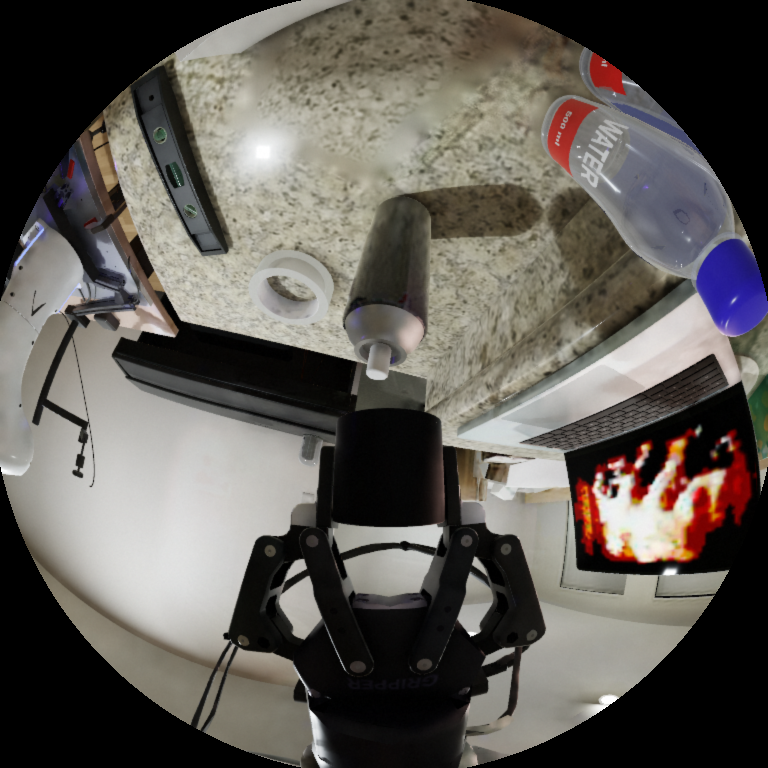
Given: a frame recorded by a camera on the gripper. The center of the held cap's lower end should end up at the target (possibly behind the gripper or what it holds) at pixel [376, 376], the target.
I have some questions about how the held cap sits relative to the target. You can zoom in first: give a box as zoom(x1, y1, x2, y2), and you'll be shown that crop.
zoom(280, 330, 490, 540)
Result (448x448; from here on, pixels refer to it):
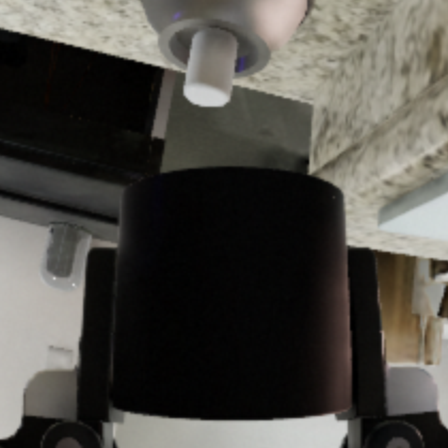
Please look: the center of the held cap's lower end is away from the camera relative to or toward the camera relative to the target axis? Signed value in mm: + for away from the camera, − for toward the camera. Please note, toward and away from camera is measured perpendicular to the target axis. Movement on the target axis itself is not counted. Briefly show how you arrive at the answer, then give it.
Leading end at (232, 203), target at (206, 98)
Gap along the axis ≈ 26.8 mm
Pushed straight on, it lands at (245, 99)
Its miss has a component of 4.2 px toward the camera
Scale that way ≈ 1.78 px/mm
Offset = 4.2 / 1.78 = 2.4 mm
=> -2.4
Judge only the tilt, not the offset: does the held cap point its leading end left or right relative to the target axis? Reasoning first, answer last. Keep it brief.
Leading end at (232, 203)
30 mm back along its center line: (231, 333)
If it were straight, that would be at (215, 332)
The difference has a component of 15.6 px right
At about 4.6 px/mm, that's 15.6 / 4.6 = 3.4 mm
Its back end leans asin(3.4 / 30) = 7° that way, so its leading end points left
=> Left
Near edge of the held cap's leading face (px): (242, 165)
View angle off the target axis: 64°
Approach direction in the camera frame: [0.13, -0.90, 0.42]
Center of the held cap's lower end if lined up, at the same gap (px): (190, 200)
